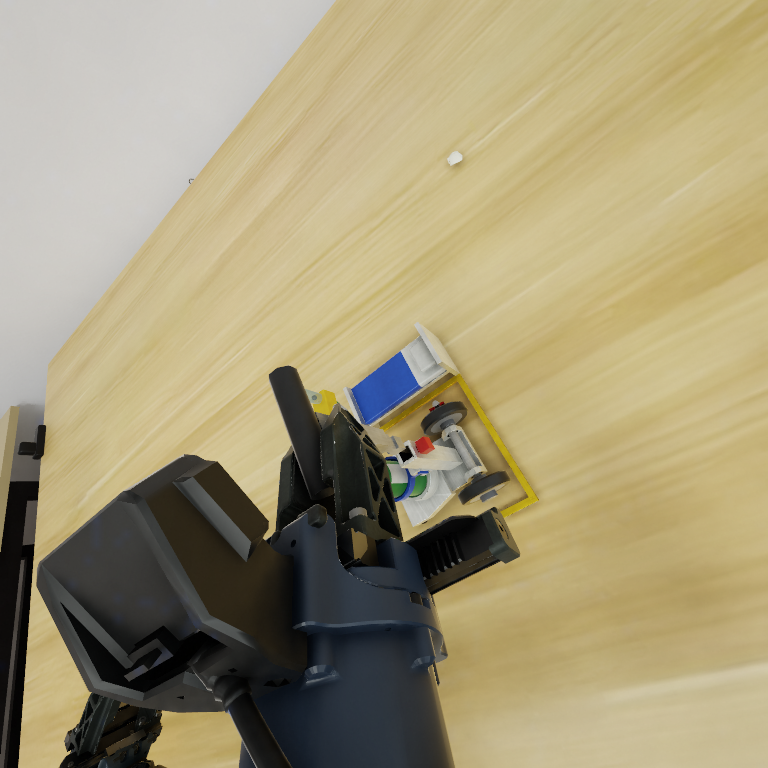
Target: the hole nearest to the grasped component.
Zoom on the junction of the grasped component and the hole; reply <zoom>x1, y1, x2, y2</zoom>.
<zoom>360, 410, 460, 510</zoom>
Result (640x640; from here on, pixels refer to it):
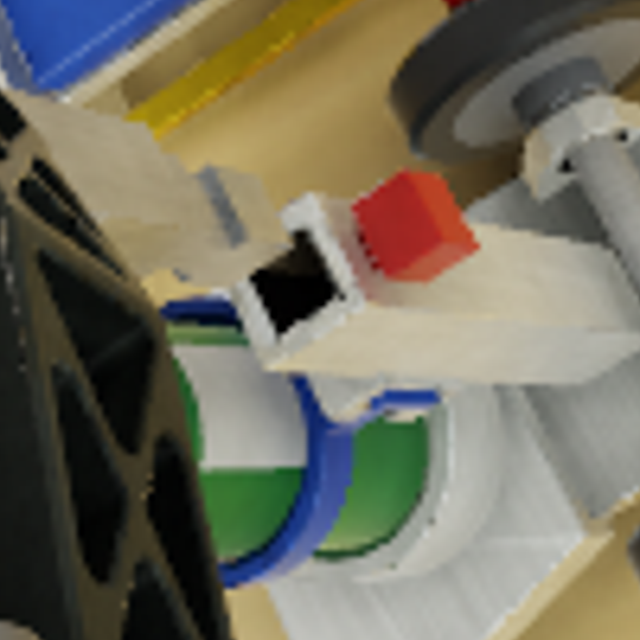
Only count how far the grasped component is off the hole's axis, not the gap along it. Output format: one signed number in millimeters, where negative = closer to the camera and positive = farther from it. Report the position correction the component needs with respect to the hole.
5
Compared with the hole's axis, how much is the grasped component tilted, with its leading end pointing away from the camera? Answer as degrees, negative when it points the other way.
+5
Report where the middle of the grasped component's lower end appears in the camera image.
(256, 234)
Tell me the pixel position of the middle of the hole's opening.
(285, 280)
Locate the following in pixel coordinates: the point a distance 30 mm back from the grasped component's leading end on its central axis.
(126, 210)
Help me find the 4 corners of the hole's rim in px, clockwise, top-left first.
(233, 264), (300, 218), (340, 297), (270, 343)
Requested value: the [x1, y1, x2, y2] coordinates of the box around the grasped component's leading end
[214, 187, 298, 281]
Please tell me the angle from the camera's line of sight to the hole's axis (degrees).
29°
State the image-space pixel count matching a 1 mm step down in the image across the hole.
8.9
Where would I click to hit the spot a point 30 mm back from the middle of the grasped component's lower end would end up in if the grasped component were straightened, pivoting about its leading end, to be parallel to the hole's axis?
(102, 211)
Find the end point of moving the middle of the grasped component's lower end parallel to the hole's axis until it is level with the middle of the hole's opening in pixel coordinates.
(331, 245)
